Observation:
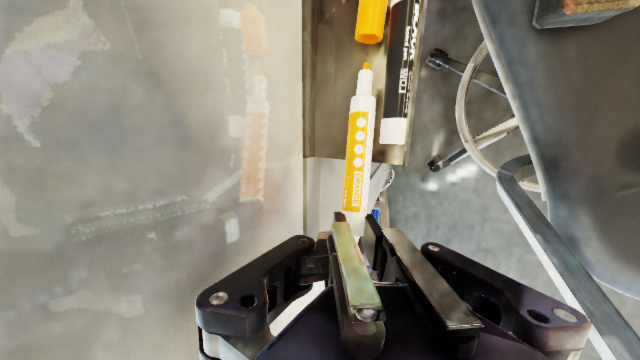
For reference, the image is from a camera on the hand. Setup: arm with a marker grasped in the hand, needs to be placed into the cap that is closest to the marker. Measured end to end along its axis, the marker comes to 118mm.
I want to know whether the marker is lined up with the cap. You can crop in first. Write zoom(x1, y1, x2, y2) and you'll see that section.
zoom(330, 20, 430, 120)
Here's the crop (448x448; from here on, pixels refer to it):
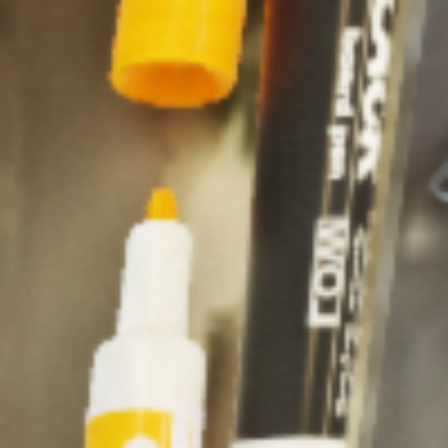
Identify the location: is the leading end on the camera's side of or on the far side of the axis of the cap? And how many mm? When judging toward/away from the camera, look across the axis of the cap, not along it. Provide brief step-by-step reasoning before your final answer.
Leading end at [163, 191], cap at [171, 84]
Gap along the axis ≈ 13.2 mm
Pushed straight in, it lands at [176, 96]
Its miss has a component of 12.5 px away from the camera
Scale that way ≈ 2.66 px/mm
Offset = 12.5 / 2.66 = 4.7 mm
=> 4.7 mm to the far side
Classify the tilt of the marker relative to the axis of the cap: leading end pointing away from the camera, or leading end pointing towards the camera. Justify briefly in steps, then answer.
If it were straight, the marker would be seen about 75° from end-on
It's seen about 62° from end-on
Its rear end leans 75 - 62 = 13° towards the camera, so its leading end points away from the camera
=> Away
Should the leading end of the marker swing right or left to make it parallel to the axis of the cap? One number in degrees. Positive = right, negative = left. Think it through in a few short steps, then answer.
Leading end at [163, 191]
30 mm back along its center line: [147, 386]
If it were straight, that would be at [135, 395]
The difference has a component of 10.0 px right
At about 6.5 px/mm, that's 10.0 / 6.5 = 1.5 mm
Its rear end leans asin(1.5 / 30) = 3° that way, so its leading end points left
=> 3
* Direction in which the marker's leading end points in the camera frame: [0.09, -1.00, 0.02]
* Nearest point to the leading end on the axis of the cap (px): [158, 181]
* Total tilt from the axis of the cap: 13°
